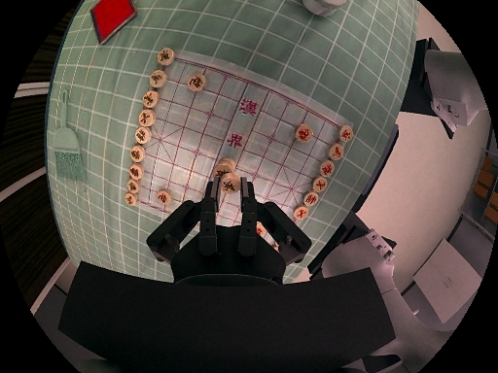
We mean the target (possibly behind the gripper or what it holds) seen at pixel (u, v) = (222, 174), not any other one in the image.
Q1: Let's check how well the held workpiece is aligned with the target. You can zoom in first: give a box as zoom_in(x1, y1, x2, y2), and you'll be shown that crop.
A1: zoom_in(190, 140, 290, 240)
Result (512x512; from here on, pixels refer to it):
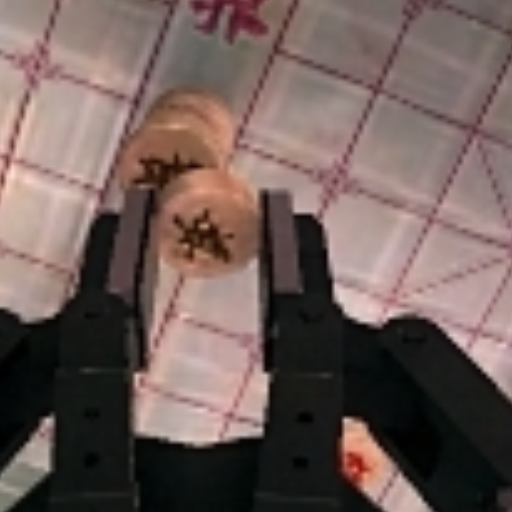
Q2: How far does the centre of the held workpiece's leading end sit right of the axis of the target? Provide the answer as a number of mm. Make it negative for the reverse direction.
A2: 11.1
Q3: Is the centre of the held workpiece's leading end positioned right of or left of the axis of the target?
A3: right
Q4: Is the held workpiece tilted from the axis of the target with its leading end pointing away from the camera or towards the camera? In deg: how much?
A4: Can't tell exactly from this view: somewhere between 18° towards and 12° away. I'd look again from closer, or from another side.
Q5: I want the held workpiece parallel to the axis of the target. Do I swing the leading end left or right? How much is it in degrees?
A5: Hard to tell from this view: probably between 1° right and 28° right. A closer look or another angle would help.
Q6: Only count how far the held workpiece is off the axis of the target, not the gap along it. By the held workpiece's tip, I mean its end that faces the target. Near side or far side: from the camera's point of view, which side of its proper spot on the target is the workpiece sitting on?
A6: Far side
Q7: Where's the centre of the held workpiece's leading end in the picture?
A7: (208, 211)
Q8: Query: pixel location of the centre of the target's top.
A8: (168, 176)
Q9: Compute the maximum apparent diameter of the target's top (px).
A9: 105
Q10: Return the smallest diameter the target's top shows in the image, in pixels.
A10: 98
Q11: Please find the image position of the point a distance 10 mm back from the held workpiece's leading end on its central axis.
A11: (207, 237)
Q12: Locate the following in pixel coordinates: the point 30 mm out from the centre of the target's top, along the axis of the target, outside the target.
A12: (151, 225)
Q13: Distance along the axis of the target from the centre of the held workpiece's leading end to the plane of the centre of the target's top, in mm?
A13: Hard to tell at this size: roughly 0 to 9 mm. A closer look would help.
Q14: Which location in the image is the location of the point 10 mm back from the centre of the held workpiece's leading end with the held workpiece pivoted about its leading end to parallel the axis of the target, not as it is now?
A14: (205, 228)
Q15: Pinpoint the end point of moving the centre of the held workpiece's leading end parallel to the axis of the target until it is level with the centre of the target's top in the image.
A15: (210, 201)
